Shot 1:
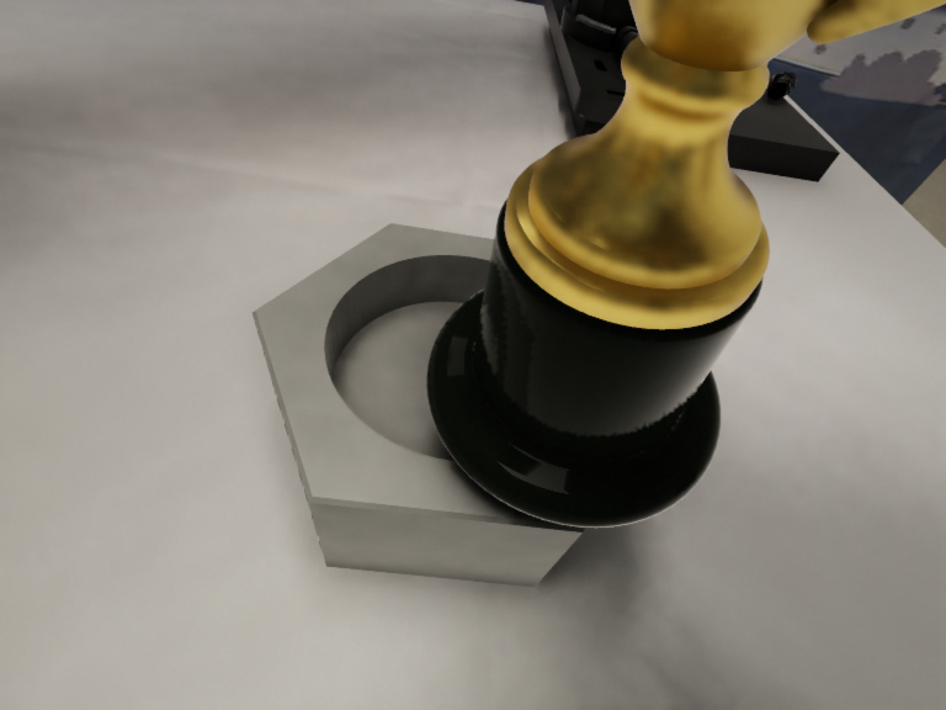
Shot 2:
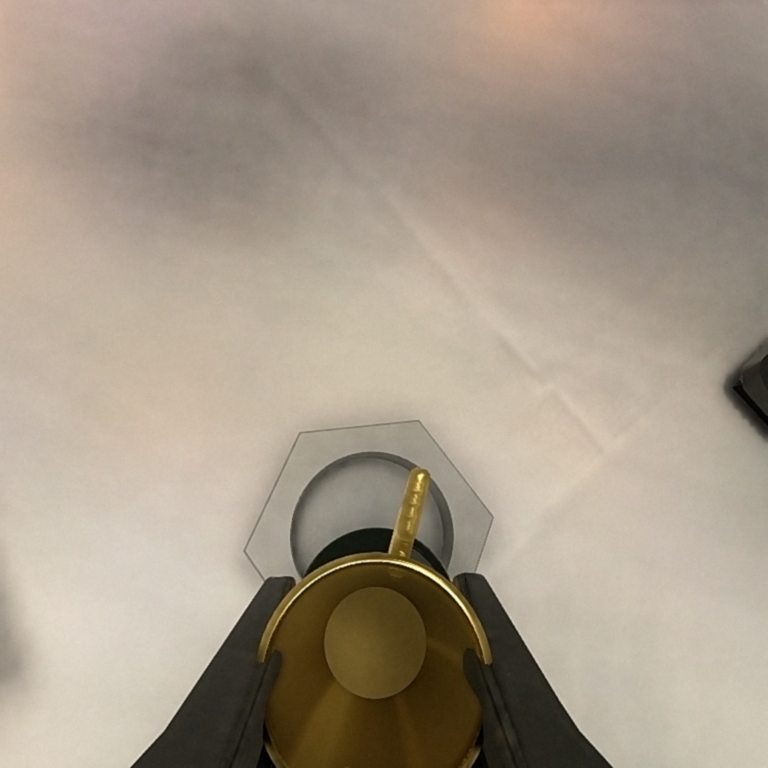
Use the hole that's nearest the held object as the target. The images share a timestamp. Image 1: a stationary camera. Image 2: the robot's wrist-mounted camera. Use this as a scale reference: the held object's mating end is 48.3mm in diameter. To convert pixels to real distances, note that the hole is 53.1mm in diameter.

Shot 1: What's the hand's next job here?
Swing the held object's tail end 4° to the right and 6° further from the camera, pivoting on its leading end. Shift the held object 20.6 mm to the left and 9.0 mm further from the camera. Then slide it straight in.
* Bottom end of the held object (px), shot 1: (570, 381)
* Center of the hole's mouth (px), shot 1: (464, 340)
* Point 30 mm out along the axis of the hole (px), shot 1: (491, 206)
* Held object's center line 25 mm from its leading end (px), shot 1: (613, 273)
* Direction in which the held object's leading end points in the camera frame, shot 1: [-0.05, 0.59, 0.80]
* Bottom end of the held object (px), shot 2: (376, 611)
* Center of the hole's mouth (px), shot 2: (373, 533)
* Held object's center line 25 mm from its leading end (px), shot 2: (375, 620)
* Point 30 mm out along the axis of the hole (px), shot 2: (386, 531)
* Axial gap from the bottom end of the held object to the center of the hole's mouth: 8.2 mm
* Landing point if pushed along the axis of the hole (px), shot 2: (373, 608)
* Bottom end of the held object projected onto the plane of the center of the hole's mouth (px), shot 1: (556, 408)
